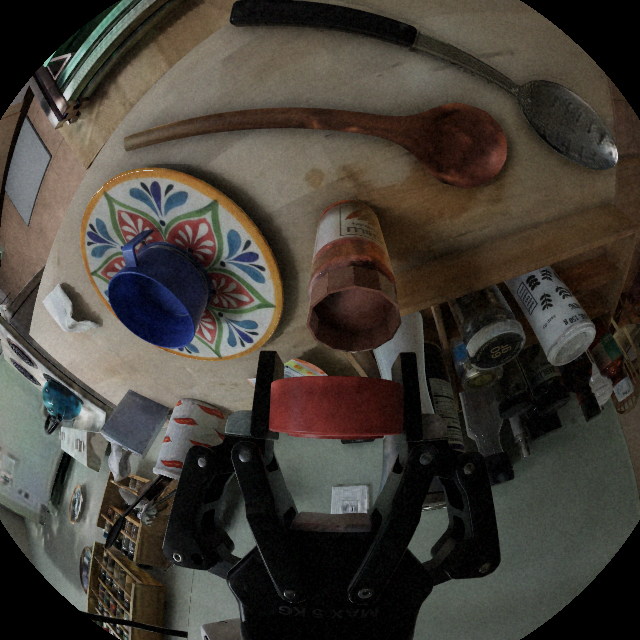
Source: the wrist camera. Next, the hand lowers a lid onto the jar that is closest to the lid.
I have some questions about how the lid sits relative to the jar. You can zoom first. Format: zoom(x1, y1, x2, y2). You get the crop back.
zoom(180, 250, 400, 470)
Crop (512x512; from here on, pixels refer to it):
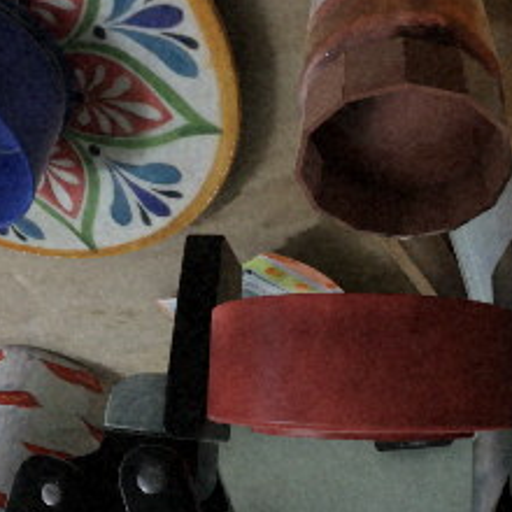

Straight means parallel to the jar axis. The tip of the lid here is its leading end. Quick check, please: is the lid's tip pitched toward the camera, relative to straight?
Yes

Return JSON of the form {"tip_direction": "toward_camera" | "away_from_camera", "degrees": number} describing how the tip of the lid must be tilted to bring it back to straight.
{"tip_direction": "away_from_camera", "degrees": 20}

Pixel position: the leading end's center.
(366, 323)

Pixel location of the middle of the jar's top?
(405, 171)

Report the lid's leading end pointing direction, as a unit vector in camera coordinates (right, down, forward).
[0.04, -0.91, 0.41]

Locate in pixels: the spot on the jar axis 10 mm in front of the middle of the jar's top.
(406, 206)

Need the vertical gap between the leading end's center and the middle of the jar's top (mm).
39 mm

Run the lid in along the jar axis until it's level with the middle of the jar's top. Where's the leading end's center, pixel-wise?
(368, 171)
